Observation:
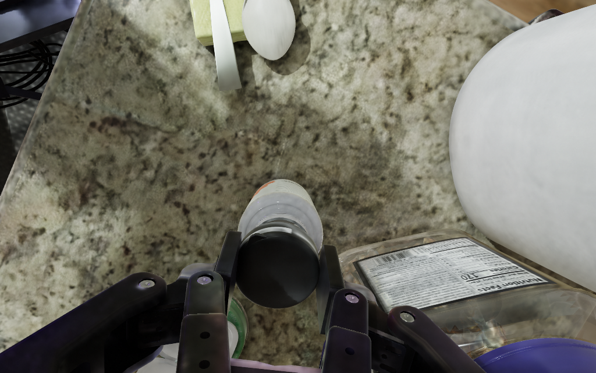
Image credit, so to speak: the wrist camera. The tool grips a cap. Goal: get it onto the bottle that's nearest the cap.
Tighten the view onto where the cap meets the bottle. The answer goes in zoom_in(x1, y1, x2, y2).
zoom_in(190, 160, 340, 310)
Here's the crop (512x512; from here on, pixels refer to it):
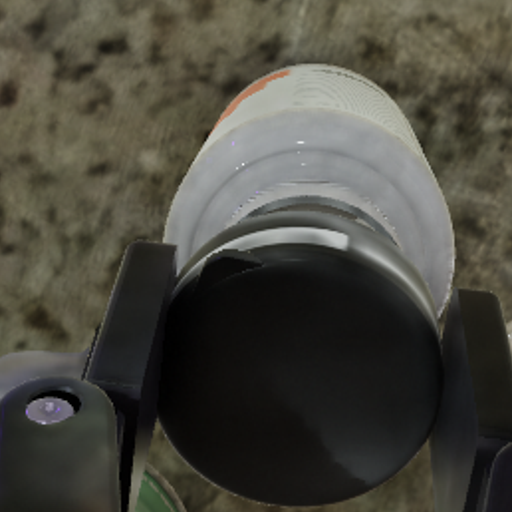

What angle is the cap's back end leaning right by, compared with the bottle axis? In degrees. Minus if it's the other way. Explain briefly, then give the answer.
Leading end at (301, 333)
10 mm back along its center line: (297, 372)
If it were straight, that would be at (300, 358)
The difference has a component of 2.0 px left
At about 7.3 px/mm, that's 2.0 / 7.3 = 0.3 mm
Its back end leans asin(0.3 / 10) = 2° that way, so its leading end points right
Answer: -2

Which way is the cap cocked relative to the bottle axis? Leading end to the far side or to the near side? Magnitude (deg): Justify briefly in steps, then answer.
If it were straight, the cap would be seen about 19° from end-on
It's seen about 32° from end-on
Its back end leans 32 - 19 = 13° to the far side, so its leading end points to the near side
Answer: 13° to the near side

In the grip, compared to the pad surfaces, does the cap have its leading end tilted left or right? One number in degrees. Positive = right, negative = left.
1

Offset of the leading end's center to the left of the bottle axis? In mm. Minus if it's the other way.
0.6

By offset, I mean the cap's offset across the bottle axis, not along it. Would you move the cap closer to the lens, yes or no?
Yes

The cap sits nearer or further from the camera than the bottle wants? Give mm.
Further, 3.5 mm.
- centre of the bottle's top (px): (307, 299)
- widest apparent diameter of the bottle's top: 212 px
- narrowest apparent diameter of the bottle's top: 202 px
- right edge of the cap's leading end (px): (438, 341)
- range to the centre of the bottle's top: 17.3 cm
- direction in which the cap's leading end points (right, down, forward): [0.00, -0.33, 0.94]
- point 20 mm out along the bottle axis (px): (305, 346)
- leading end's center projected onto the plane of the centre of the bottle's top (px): (302, 321)
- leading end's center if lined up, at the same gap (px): (306, 310)
